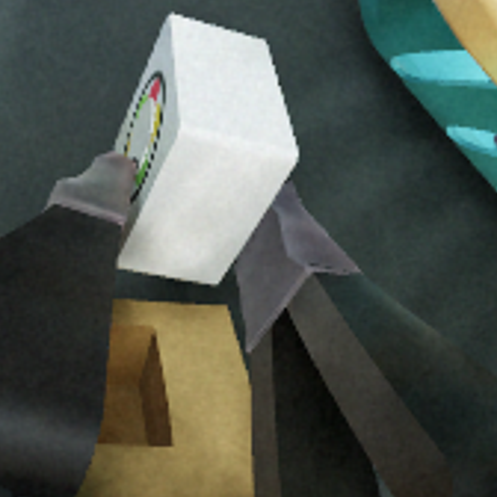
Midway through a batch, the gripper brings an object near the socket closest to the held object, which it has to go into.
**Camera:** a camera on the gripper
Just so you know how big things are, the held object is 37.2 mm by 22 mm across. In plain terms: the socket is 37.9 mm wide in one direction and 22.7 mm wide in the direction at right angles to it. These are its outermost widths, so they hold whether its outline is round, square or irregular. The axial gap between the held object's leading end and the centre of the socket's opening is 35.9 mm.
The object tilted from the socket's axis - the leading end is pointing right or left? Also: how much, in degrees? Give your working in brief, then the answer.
Leading end at (161, 211)
30 mm back along its center line: (214, 107)
If it were straight, that would be at (189, 84)
The difference has a component of 28.1 px right
At about 5.2 px/mm, that's 28.1 / 5.2 = 5.4 mm
Its back end leans asin(5.4 / 30) = 10° that way, so its leading end points left
Answer: Left, 10 degrees
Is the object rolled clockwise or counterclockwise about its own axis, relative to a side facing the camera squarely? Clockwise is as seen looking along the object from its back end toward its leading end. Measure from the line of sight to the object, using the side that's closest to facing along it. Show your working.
Across its leading end, its midline runs from (113, 201) to (207, 221)
Square to the camera, that would run from (116, 189) to (205, 233)
So it's rolled about 21° counterclockwise
Answer: Counterclockwise
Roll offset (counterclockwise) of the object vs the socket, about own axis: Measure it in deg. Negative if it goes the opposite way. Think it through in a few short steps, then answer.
Across its leading end, its midline runs from (113, 201) to (207, 221)
Matched to the socket, that would run from (113, 202) to (207, 220)
So it's rolled about 1° clockwise
Answer: -1
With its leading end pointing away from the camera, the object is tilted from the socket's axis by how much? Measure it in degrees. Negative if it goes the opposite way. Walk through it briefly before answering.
If it were straight, the object would be seen about 58° from end-on
It's seen about 47° from end-on
Its back end leans 58 - 47 = 11° towards the camera, so its leading end points away from the camera
Answer: 11
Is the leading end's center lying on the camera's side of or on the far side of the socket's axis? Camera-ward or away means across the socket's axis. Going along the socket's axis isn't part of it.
Far side
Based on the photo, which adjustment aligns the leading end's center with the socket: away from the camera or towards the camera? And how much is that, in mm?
Towards, 17.0 mm
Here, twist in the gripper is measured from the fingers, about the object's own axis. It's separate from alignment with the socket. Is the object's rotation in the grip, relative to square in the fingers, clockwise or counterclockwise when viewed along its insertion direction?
Counterclockwise
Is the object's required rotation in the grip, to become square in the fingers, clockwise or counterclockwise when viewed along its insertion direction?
Clockwise
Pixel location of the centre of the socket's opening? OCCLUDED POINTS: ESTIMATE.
(113, 379)
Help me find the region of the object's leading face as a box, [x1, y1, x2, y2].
[111, 143, 215, 288]
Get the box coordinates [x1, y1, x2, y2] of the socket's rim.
[62, 318, 175, 446]
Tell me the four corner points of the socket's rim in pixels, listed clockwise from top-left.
(62, 318), (155, 326), (175, 446), (62, 441)
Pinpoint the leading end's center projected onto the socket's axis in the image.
(141, 254)
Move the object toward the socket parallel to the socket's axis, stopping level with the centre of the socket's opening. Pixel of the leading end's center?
(133, 332)
